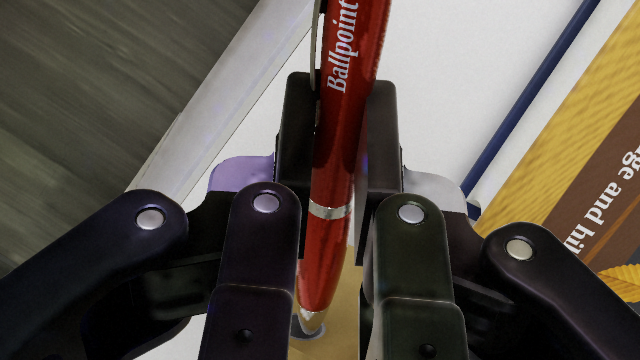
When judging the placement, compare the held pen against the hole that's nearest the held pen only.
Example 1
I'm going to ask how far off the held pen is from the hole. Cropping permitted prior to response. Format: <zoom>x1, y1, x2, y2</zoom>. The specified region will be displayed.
<zoom>220, 160, 420, 360</zoom>
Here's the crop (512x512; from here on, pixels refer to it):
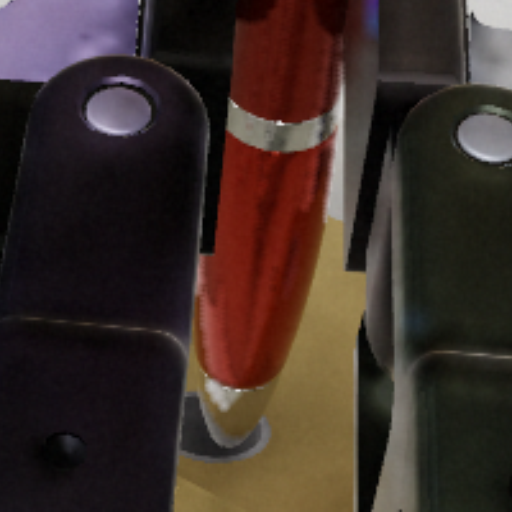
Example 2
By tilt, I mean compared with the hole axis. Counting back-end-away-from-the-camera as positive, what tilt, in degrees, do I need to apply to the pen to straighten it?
20 degrees
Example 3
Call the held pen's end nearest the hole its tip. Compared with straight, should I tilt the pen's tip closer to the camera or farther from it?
Closer to the camera.
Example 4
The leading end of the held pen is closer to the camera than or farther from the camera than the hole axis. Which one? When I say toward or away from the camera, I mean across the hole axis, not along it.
closer
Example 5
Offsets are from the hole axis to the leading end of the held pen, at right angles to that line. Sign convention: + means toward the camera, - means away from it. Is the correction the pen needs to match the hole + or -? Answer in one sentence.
The correction is -.
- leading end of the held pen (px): (228, 435)
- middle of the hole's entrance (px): (209, 425)
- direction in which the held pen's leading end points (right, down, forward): [-0.10, 0.73, 0.67]
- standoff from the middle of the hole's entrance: 1.3 mm
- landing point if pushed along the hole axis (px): (226, 444)
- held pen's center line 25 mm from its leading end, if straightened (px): (254, 245)
